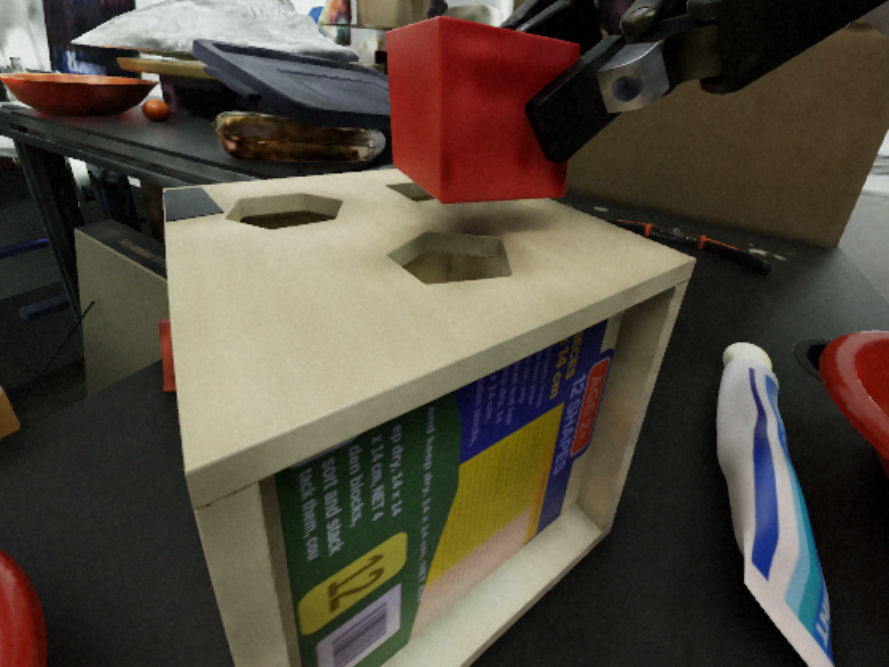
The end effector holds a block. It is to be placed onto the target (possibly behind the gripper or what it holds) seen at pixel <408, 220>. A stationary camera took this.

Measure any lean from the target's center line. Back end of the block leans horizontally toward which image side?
Right
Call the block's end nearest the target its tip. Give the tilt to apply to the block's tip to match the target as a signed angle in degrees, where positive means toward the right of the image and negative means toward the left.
+3°
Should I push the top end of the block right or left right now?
Left
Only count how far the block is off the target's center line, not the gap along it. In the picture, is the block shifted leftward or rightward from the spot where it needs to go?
It's shifted rightward.
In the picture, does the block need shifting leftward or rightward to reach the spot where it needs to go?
It needs shifting leftward.
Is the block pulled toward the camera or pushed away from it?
pushed
